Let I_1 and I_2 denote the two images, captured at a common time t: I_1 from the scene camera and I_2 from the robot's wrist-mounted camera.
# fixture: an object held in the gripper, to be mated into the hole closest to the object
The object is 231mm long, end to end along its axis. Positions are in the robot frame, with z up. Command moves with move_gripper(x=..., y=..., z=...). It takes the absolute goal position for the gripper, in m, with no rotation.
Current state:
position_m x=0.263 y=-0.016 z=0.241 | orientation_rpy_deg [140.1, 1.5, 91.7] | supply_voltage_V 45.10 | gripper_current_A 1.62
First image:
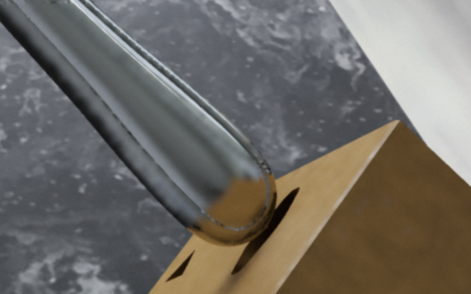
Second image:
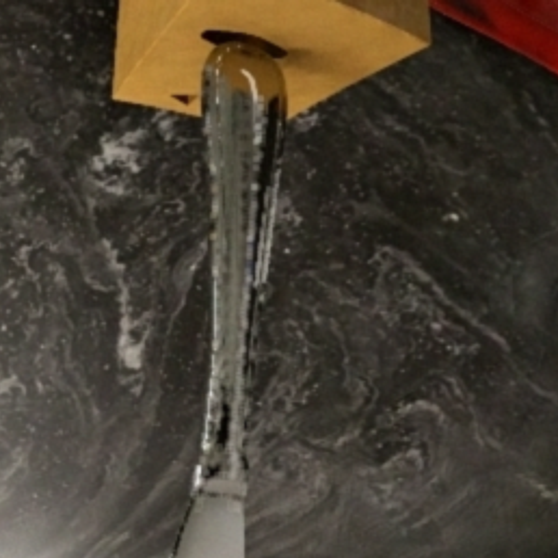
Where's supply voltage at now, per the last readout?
45.10 V
